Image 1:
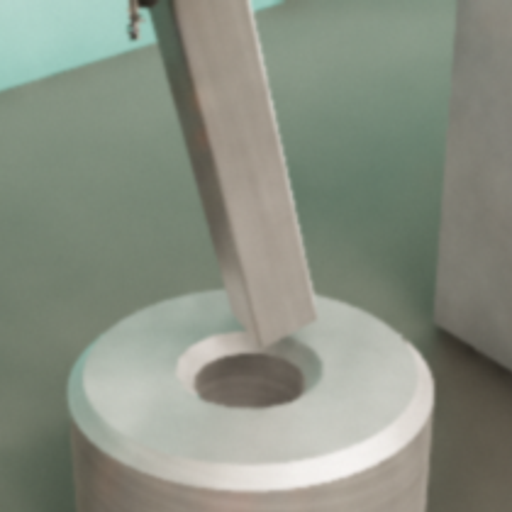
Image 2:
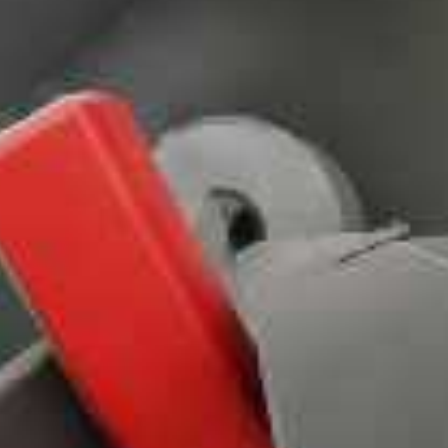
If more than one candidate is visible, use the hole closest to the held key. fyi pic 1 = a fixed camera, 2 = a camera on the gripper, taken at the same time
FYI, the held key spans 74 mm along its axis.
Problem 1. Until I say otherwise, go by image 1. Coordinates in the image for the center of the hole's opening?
x=249, y=368

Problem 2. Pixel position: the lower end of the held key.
x=275, y=317

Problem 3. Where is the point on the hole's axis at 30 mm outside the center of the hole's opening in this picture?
x=249, y=134

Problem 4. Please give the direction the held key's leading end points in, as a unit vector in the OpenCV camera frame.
[0.21, 0.65, 0.73]

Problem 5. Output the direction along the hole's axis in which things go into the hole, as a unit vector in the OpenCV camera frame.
[0.02, 0.84, 0.54]

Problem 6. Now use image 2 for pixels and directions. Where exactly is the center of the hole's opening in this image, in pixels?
x=219, y=235

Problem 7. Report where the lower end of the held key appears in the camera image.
x=198, y=218

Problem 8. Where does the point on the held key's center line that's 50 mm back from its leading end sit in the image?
x=172, y=294

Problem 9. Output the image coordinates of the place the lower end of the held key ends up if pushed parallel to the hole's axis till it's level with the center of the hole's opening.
x=209, y=218

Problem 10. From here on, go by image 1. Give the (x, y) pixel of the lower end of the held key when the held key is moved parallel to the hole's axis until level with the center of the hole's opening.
x=274, y=360

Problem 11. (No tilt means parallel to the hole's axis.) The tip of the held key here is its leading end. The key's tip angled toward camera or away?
away

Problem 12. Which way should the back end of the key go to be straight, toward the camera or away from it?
Away from the camera, by 16°.

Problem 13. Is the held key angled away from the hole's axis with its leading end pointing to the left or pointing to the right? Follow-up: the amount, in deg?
Right, 10°

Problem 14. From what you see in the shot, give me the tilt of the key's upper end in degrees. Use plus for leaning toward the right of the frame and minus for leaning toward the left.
-10°

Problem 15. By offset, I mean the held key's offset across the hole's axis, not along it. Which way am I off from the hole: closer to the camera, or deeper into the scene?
Deeper into the scene.

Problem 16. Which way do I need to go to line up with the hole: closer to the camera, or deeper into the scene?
Closer to the camera.

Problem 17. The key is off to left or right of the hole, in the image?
Right

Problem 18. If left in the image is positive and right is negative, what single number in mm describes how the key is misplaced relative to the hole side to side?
-3.0 mm

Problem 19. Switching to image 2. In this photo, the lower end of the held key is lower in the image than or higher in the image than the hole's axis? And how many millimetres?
Higher, 3.1 mm

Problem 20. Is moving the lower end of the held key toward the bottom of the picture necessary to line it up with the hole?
Yes
